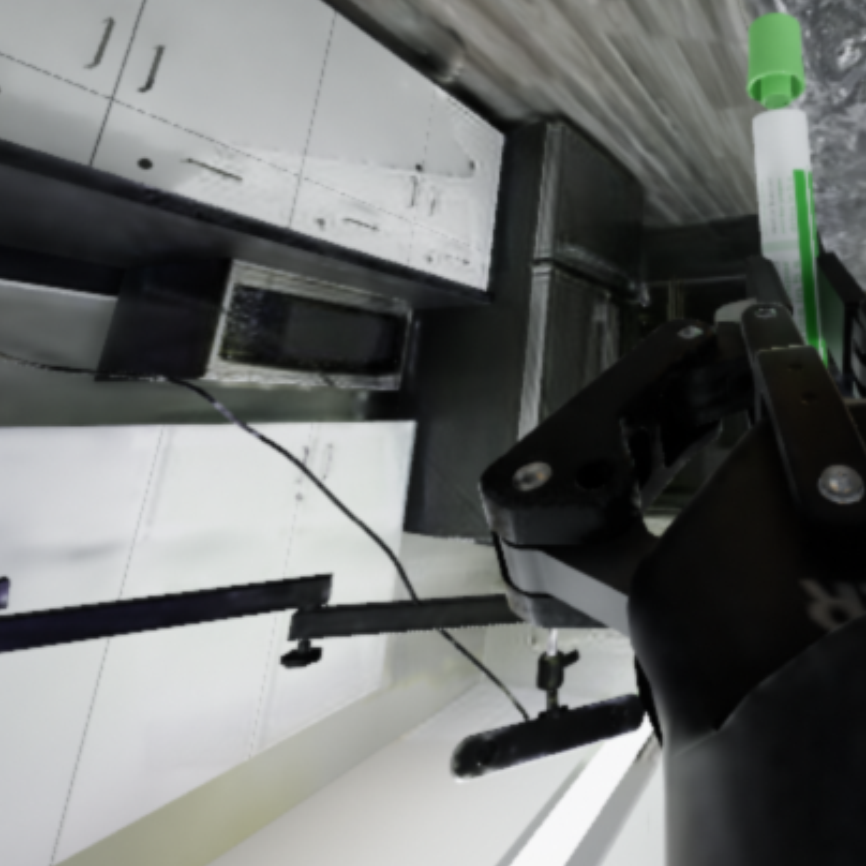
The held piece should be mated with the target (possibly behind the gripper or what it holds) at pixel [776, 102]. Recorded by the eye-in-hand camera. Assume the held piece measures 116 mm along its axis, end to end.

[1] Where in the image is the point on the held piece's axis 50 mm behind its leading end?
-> [791, 274]

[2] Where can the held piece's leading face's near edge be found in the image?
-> [779, 107]

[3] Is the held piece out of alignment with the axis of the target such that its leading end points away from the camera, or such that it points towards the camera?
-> towards

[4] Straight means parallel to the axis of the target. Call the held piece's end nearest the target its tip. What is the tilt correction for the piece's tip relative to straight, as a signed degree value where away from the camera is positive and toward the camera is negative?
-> +13°

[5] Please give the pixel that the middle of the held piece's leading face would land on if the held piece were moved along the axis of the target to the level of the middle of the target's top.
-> [778, 102]

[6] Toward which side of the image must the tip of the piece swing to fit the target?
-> Right

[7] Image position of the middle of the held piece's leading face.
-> [779, 116]

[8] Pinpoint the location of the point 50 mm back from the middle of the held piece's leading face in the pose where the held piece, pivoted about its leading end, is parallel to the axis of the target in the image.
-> [784, 269]
